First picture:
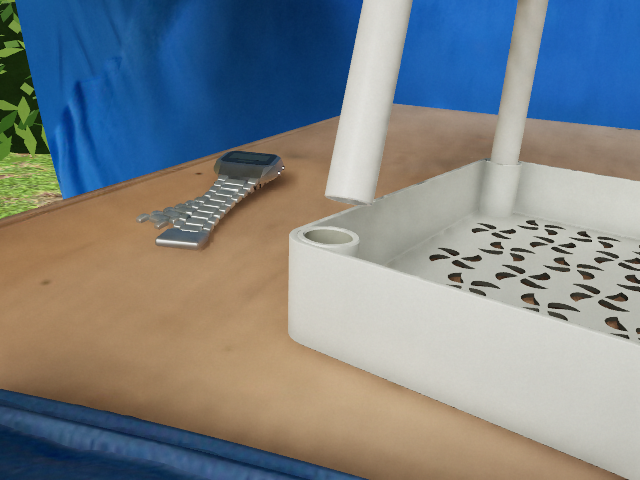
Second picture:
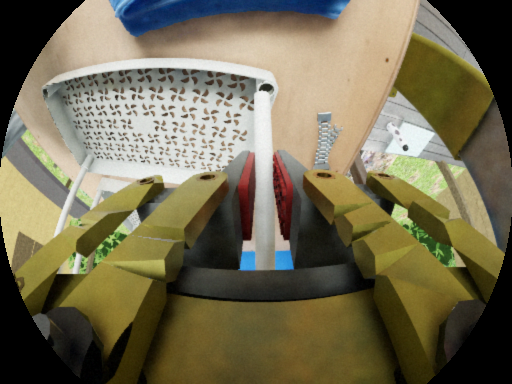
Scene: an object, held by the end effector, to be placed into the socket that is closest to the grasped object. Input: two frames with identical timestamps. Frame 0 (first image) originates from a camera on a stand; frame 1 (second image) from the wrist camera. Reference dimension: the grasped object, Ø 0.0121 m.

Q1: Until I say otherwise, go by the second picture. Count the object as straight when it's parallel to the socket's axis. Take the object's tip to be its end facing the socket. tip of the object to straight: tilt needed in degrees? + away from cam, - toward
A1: +22°

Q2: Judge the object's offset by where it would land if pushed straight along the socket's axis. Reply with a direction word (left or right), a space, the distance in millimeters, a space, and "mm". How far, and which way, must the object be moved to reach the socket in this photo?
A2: right 4.2 mm

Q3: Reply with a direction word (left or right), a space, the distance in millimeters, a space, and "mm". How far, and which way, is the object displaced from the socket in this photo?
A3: left 4.2 mm

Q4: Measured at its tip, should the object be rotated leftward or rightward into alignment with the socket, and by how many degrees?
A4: Leftward, 3°

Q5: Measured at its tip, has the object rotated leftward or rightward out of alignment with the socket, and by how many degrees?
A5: Rightward, 3°
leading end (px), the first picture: (348, 201)
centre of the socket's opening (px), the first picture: (328, 235)
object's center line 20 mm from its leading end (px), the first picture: (363, 122)
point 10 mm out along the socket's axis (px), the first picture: (331, 197)
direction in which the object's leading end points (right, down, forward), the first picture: [-0.19, 0.98, -0.04]
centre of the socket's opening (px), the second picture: (266, 90)
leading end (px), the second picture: (261, 95)
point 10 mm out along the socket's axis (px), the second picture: (267, 95)
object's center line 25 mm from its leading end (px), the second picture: (262, 121)
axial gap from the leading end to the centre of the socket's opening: 9.7 mm
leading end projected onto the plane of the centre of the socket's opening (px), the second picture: (261, 90)
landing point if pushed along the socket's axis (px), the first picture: (345, 238)
